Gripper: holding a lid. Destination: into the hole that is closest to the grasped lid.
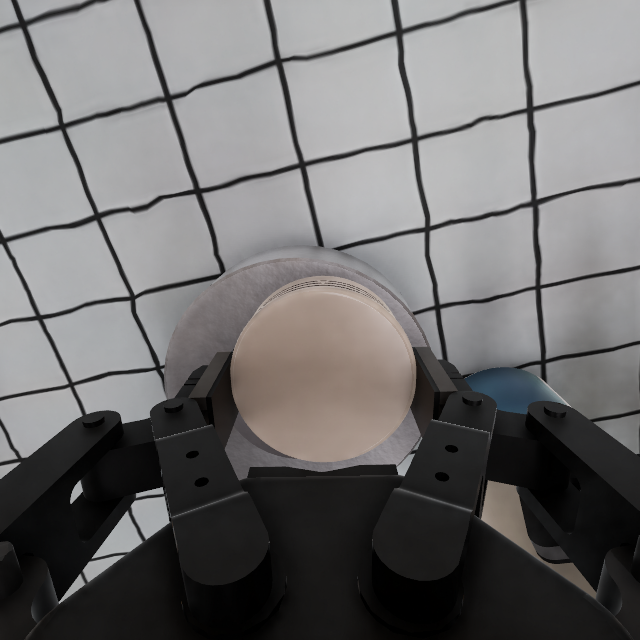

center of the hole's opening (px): [299, 393]
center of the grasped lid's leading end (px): [323, 354]
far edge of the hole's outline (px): [293, 458]
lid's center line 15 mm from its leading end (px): [323, 368]
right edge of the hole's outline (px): [377, 400]
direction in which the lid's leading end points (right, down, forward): [0.01, -0.25, 0.97]
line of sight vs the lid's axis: 19°
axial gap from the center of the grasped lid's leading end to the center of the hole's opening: 5 mm
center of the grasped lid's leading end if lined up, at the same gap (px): [298, 399]
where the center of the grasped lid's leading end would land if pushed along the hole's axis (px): [323, 349]
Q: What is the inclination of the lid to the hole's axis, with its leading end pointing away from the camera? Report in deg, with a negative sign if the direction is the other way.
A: 5
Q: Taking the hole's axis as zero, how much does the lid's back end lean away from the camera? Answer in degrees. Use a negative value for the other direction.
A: -5
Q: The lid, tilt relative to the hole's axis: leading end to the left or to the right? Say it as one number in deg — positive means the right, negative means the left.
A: 0
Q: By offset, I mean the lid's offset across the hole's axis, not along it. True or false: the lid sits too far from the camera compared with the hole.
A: False
